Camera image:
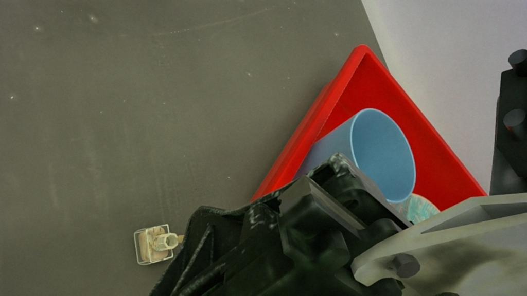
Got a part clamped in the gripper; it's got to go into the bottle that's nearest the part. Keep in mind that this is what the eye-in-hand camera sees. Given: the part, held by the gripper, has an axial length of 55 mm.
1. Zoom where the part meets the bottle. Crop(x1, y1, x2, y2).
crop(120, 170, 220, 270)
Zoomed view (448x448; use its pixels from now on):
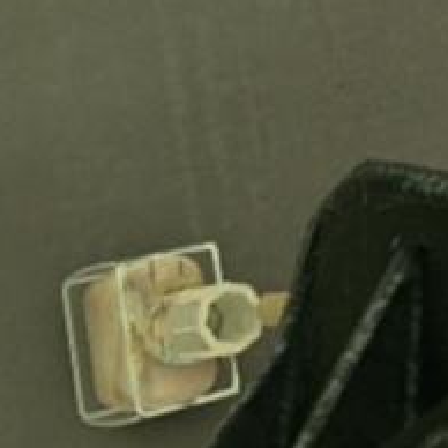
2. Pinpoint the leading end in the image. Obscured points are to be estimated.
(259, 312)
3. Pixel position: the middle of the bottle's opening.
(231, 317)
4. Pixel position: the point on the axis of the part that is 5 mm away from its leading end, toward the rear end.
(275, 308)
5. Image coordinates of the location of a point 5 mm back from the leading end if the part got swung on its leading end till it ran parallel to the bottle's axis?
(272, 309)
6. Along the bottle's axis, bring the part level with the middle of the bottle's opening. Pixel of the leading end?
(218, 320)
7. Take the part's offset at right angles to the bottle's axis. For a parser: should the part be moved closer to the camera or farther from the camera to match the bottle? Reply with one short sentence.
It should be moved farther from the camera.
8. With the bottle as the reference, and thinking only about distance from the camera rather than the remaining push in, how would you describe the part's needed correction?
Further from the camera
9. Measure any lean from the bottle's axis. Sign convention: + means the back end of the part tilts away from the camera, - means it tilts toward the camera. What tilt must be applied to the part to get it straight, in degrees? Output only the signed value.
-6.6
